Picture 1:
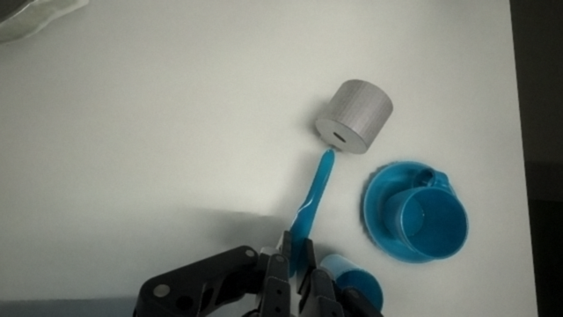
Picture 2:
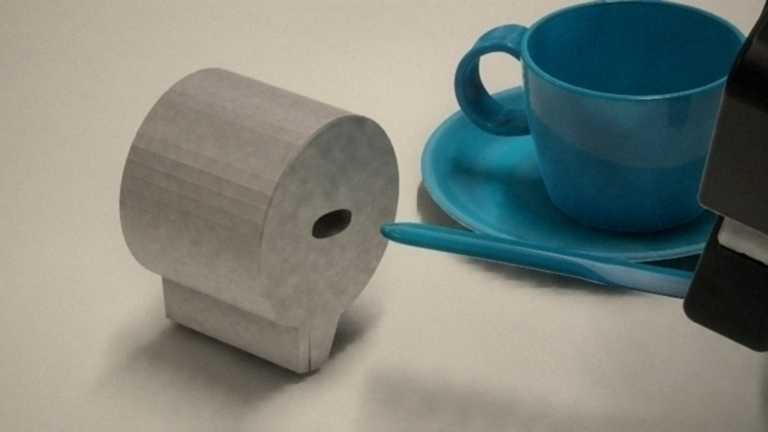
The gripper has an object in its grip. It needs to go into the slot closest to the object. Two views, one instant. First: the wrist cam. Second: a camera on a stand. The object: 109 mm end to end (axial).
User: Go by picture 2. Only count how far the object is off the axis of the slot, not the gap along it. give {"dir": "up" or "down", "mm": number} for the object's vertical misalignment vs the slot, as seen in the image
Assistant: {"dir": "up", "mm": 3.0}
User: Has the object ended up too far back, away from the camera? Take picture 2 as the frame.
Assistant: No
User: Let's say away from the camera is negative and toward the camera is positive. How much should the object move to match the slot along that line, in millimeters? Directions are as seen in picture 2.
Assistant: -2.3 mm
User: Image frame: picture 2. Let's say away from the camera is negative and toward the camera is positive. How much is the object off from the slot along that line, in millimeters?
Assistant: +2.3 mm
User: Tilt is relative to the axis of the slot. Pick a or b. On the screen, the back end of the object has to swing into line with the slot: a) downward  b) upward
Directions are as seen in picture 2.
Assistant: a
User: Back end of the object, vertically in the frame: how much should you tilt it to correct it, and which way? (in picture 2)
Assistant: 9°, down
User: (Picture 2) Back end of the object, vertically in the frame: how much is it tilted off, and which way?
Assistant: 9°, up
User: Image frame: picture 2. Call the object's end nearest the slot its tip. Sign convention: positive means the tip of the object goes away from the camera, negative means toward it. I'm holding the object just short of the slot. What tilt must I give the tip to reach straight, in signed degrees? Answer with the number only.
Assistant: 9
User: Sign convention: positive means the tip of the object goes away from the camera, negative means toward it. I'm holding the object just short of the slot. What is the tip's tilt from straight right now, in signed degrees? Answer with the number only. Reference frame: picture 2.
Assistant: -9
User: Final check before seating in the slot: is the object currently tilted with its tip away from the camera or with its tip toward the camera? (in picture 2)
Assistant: It is tilted with its tip 9° toward the camera.
